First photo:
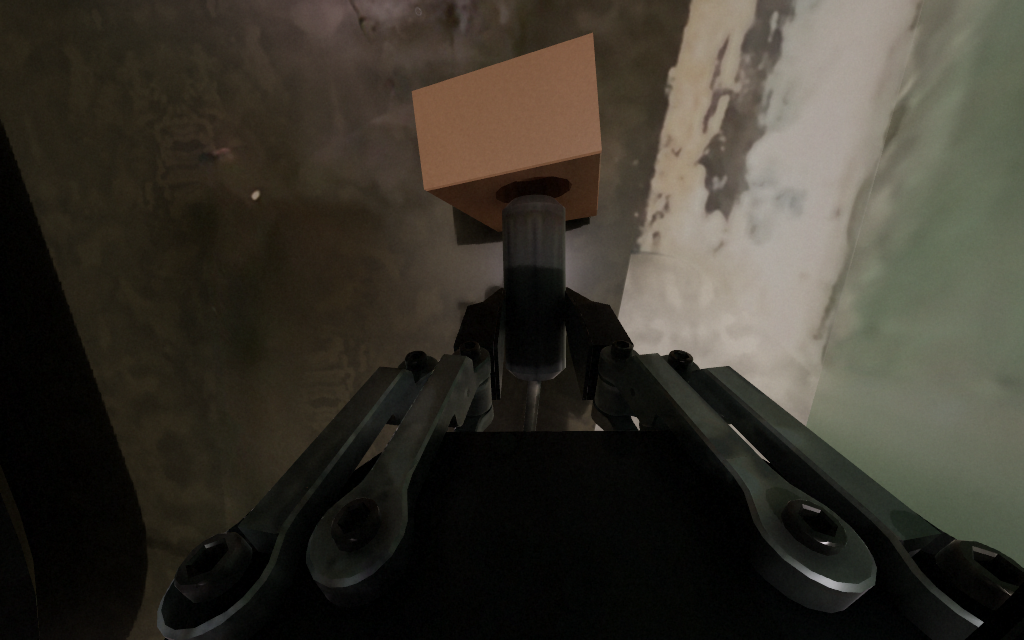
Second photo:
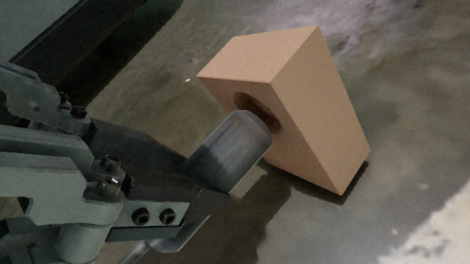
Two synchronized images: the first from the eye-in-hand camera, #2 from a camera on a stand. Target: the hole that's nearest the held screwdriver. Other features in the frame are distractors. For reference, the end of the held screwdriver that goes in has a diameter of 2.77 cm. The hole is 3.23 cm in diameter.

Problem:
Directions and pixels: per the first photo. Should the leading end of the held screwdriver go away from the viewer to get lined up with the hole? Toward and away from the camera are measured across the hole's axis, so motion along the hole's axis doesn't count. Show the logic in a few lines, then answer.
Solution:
The first photo: leading end at (533, 201), hole at (533, 192)
The second photo: leading end at (257, 122), hole at (256, 114)
Let g be the gap along the axis, d the offset away from the first photo's camera, and s the offset to the right in the first photo
s ≈ -0.1 mm
In the first photo it looks 3.6 mm out along the axis: 0.95 g + 0.3 d = 3.6
In the second photo it looks 3.4 mm across the axis (right is positive): 0.7 d + 0.71 s = 3.4
Solving: g = 2.2 mm, d = 5.0 mm
=> No
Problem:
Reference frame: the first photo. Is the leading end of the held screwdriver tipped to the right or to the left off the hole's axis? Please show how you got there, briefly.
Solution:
Leading end at (533, 201)
50 mm back along its center line: (533, 316)
If it were straight, that would be at (544, 315)
The difference has a component of 11.6 px to the left
At about 2.23 px/mm, that's 11.6 / 2.23 = 5.2 mm
Its back end leans asin(5.2 / 50) = 6° that way, so its leading end points to the right
=> Right
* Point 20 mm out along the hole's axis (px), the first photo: (537, 240)
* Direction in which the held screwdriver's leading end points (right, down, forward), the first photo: [0.00, -0.99, -0.11]
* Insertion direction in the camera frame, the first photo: [-0.10, -0.99, -0.09]
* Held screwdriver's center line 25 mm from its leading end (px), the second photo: (225, 157)
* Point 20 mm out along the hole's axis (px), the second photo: (232, 142)
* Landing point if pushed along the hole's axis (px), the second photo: (260, 119)
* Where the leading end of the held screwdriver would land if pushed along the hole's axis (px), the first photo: (533, 195)
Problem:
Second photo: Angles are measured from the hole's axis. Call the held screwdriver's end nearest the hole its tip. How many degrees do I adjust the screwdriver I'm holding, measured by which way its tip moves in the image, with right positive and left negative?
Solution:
-4°
